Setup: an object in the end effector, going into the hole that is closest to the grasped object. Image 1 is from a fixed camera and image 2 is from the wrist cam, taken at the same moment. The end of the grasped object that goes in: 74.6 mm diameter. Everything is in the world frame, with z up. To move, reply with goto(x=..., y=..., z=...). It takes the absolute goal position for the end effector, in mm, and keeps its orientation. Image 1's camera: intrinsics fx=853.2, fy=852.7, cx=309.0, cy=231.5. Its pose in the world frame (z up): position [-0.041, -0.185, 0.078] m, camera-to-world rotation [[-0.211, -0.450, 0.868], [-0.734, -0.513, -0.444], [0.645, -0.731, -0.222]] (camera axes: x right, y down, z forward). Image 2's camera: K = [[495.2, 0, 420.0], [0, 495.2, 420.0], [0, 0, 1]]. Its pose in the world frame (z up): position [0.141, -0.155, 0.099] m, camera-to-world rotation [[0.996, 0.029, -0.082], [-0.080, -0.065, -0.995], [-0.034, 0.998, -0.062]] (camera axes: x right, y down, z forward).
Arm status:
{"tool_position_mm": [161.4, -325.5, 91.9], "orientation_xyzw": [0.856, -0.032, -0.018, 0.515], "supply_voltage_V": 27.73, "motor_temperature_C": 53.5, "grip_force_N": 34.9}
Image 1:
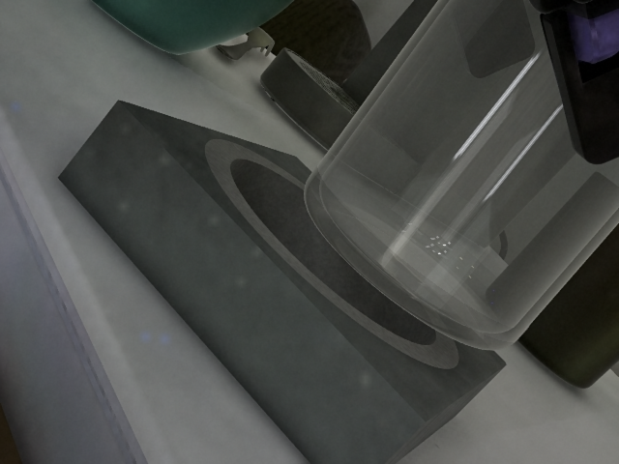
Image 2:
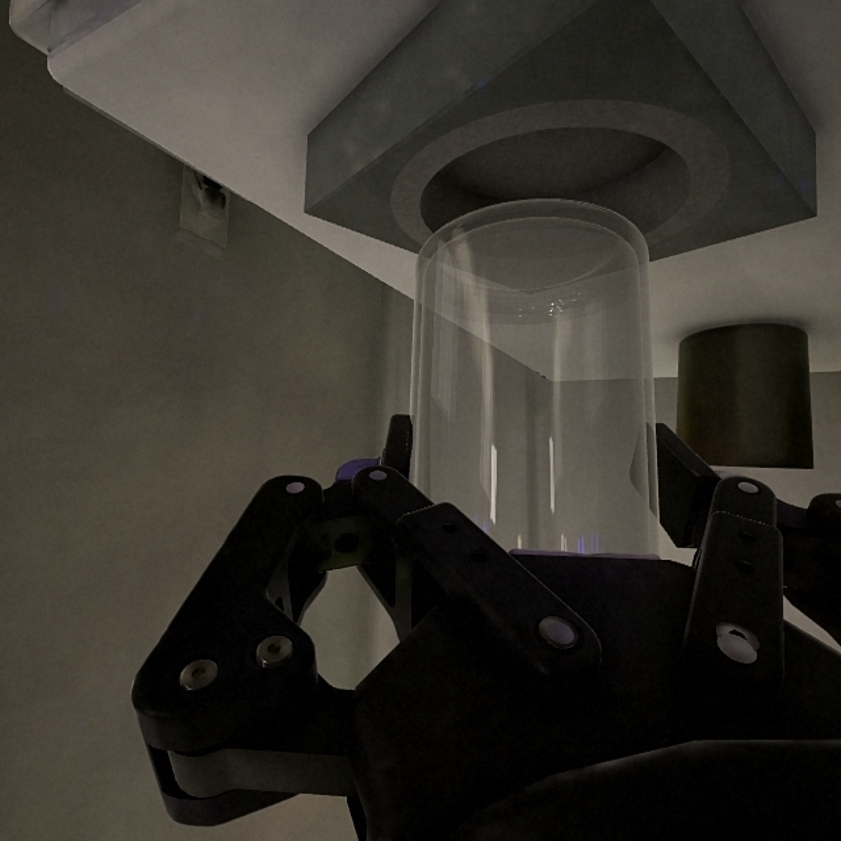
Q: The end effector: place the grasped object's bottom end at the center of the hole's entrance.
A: goto(x=164.9, y=-306.5, z=86.0)
